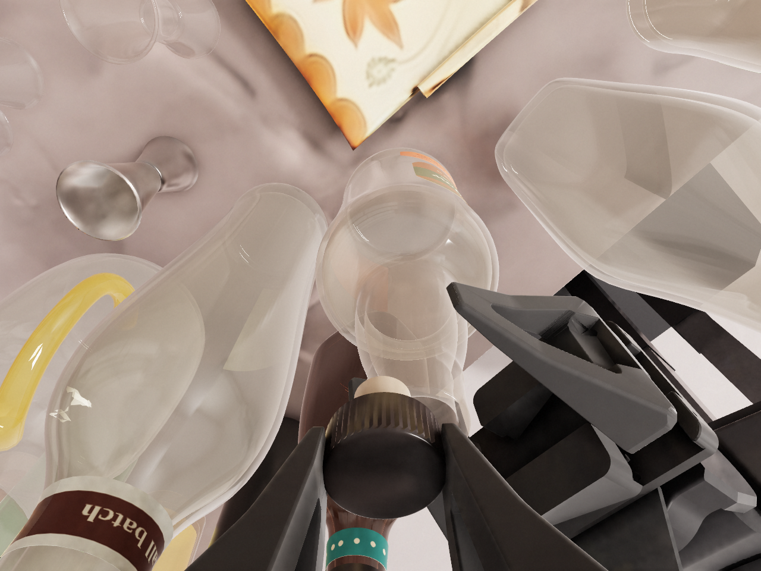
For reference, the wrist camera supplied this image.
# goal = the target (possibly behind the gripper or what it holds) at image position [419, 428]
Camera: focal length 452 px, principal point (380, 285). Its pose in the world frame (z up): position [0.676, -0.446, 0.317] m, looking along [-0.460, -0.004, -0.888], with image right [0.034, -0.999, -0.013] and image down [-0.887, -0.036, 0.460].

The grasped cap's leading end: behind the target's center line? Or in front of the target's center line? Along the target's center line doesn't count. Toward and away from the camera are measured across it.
in front
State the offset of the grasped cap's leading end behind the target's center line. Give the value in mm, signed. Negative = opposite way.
-13.1
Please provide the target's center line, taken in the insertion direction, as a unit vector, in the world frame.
[0.00, 0.00, -1.00]
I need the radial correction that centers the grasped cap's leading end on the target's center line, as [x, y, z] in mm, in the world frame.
[-12.2, -11.0, 0.0]
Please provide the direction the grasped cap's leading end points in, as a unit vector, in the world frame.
[-0.03, 0.03, -1.00]
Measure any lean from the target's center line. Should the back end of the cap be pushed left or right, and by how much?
Left, 2°
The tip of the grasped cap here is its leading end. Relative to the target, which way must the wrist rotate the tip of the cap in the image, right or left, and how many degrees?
Right, 2 degrees
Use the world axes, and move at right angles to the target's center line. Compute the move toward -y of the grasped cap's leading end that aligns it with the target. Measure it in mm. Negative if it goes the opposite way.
11.0
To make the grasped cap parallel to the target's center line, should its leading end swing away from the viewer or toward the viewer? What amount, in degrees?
toward, 2 degrees
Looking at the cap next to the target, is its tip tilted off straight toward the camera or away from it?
Its tip is tilted off away from the camera.
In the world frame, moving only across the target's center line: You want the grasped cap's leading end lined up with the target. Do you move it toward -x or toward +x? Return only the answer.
-x
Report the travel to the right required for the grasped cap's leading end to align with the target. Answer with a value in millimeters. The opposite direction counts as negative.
10.0
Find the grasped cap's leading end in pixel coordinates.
(382, 396)
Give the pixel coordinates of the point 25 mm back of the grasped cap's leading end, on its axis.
(384, 469)
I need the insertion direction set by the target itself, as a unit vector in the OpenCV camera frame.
[0.01, -0.46, 0.89]
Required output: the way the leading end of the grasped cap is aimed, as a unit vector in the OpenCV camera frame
[-0.01, -0.43, 0.90]
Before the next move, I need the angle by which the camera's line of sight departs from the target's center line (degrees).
45 degrees
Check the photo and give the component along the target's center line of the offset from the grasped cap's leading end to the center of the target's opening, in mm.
1.0 mm
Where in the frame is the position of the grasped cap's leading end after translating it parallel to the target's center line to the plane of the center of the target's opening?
(382, 394)
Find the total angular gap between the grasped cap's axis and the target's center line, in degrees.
2 degrees
